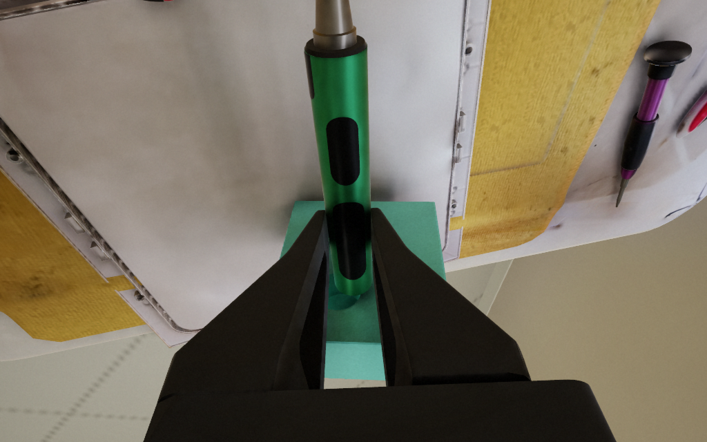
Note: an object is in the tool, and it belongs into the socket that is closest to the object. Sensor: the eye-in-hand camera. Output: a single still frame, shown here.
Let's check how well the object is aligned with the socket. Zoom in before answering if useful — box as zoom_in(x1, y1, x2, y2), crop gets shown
zoom_in(270, 190, 450, 370)
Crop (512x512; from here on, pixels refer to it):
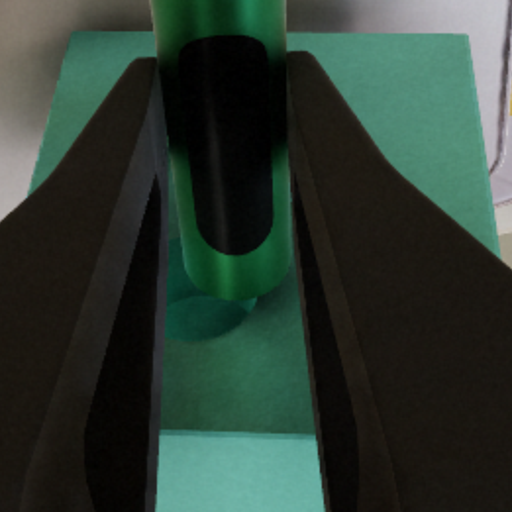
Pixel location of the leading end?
(237, 259)
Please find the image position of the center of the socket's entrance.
(194, 285)
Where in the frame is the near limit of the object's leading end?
(242, 303)
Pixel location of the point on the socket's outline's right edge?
(259, 279)
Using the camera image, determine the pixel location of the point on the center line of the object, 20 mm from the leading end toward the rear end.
(230, 168)
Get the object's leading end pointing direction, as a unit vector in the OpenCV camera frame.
[0.05, 0.73, 0.68]
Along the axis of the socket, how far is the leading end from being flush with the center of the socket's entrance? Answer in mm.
2.4 mm
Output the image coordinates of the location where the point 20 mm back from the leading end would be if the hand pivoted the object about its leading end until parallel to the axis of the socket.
(231, 168)
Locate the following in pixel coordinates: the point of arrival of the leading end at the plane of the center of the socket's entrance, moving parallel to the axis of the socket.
(238, 269)
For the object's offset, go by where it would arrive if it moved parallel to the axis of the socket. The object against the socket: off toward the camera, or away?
away
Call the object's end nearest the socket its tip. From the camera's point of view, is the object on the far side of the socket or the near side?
The far side
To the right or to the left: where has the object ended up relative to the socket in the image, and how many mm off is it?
To the right, 6.8 mm
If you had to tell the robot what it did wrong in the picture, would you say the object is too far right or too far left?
I'd say it's too far right.
